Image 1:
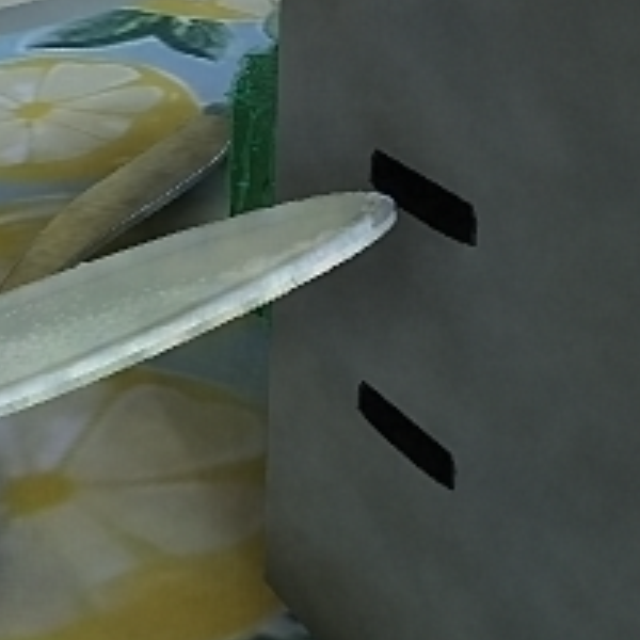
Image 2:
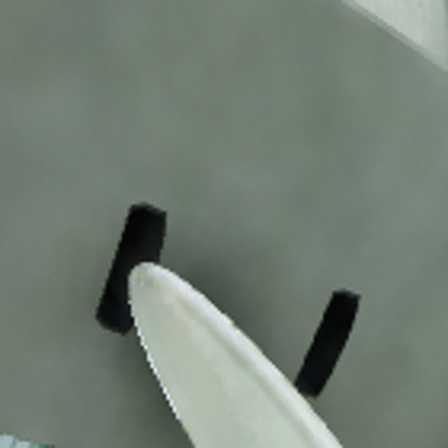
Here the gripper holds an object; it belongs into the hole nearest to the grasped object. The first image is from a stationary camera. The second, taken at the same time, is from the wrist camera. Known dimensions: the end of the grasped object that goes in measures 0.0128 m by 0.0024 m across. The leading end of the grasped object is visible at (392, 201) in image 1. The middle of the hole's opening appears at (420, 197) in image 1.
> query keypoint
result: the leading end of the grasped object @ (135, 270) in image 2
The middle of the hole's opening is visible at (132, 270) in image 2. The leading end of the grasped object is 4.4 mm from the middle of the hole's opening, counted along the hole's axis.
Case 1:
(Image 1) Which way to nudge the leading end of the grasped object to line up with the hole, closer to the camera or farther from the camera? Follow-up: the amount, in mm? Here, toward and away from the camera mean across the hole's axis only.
1.5 mm farther
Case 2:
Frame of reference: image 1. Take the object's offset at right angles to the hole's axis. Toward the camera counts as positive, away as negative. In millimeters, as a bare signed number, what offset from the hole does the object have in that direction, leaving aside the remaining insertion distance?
1.5
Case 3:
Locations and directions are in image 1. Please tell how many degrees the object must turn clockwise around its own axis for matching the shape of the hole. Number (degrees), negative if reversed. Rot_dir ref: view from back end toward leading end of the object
-8
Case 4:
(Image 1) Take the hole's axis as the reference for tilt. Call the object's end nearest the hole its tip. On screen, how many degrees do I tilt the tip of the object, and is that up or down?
7°, down
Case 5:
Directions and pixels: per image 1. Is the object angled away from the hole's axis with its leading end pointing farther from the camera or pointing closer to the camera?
closer
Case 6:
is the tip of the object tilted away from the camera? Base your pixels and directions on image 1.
no
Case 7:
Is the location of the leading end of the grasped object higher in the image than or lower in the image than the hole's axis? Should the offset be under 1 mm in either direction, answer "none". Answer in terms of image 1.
none
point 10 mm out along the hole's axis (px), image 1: (337, 219)
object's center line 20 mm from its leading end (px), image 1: (204, 274)
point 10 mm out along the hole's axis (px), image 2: (153, 299)
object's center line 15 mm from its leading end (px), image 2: (191, 349)
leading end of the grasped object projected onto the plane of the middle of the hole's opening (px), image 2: (126, 258)
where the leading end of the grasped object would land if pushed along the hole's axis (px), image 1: (428, 192)
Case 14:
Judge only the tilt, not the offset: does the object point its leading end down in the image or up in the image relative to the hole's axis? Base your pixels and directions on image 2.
up
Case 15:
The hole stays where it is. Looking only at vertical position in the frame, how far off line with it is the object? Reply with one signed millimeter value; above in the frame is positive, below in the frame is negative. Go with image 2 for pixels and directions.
+1.5 mm
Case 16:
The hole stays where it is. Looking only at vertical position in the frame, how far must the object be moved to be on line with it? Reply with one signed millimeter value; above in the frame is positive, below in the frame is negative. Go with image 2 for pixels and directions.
-1.5 mm
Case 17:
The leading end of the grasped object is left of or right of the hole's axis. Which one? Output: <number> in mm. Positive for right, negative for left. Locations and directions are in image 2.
-0.3
